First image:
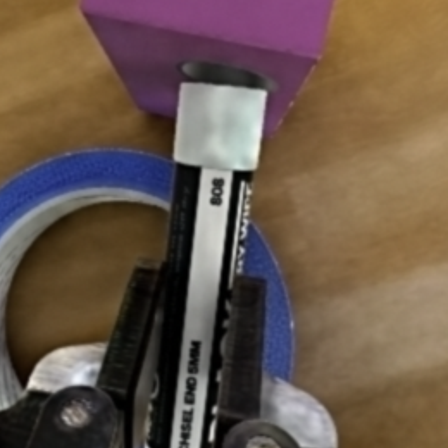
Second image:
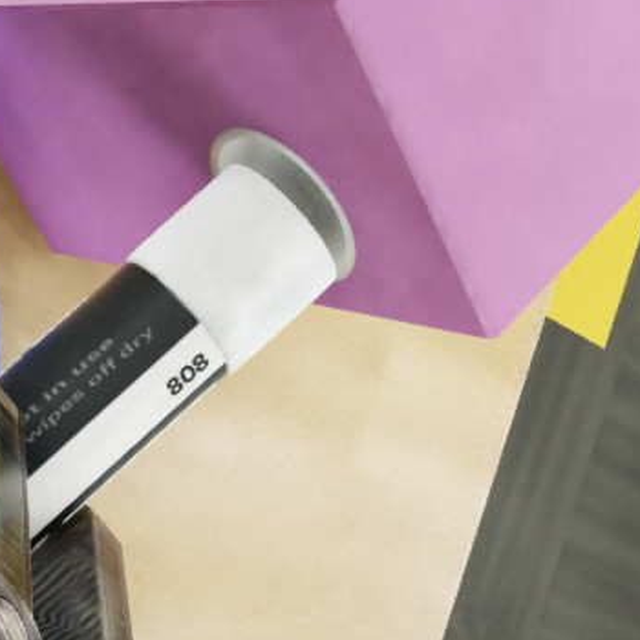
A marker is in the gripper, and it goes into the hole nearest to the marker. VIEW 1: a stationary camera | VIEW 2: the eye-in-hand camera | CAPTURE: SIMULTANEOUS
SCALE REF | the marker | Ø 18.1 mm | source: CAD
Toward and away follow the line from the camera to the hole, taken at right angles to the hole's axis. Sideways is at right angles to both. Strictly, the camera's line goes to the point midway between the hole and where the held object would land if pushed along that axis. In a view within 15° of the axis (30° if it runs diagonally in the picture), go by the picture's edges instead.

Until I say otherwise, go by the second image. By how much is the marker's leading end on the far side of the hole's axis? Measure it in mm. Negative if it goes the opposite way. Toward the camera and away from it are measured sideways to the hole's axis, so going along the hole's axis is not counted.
-2.9
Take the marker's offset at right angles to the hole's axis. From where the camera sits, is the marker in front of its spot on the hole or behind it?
in front
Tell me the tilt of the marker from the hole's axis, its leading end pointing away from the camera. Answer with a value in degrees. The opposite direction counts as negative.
-14
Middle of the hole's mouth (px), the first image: (226, 77)
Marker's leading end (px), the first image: (223, 86)
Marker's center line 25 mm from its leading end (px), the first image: (210, 201)
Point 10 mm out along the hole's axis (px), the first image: (216, 122)
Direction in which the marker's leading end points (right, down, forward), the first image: [0.10, -0.99, -0.12]
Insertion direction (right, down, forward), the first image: [0.24, -0.97, 0.07]
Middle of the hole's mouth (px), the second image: (280, 206)
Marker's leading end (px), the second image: (282, 222)
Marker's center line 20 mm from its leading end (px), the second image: (157, 335)
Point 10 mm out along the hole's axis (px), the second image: (224, 257)
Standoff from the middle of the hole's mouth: 2.8 mm
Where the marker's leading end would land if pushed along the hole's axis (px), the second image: (298, 208)
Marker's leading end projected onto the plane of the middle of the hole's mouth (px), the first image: (226, 73)
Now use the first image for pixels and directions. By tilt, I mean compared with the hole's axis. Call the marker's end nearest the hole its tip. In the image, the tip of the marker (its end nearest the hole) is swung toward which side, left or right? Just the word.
left
